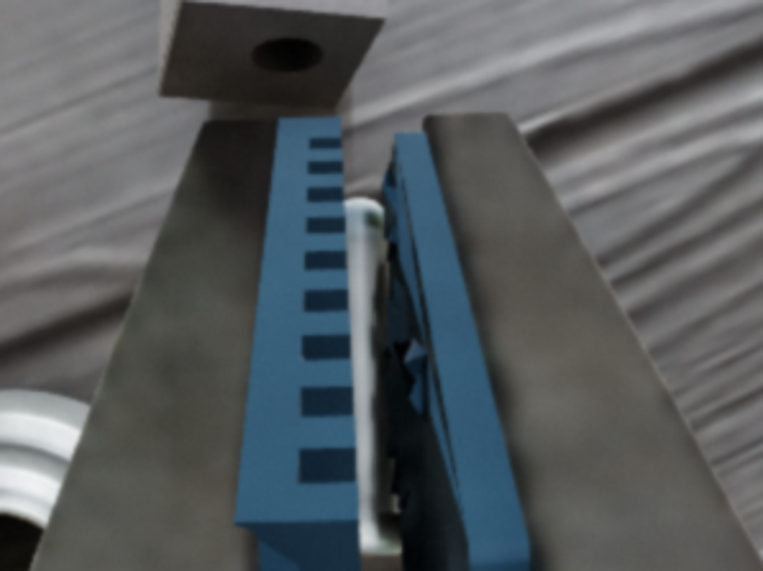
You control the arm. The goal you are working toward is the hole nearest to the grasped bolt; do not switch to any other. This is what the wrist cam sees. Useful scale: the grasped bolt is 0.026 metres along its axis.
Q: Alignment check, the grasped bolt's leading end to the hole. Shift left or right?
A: Left
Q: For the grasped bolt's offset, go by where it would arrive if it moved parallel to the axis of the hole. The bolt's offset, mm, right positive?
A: 4.5 mm
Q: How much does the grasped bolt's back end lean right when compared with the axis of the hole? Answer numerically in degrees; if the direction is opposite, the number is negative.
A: -1
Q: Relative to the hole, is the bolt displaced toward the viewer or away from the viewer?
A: Away from the viewer
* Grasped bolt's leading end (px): [356, 204]
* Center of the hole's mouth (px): [287, 55]
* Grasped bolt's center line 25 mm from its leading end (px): [366, 539]
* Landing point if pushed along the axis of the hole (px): [353, 136]
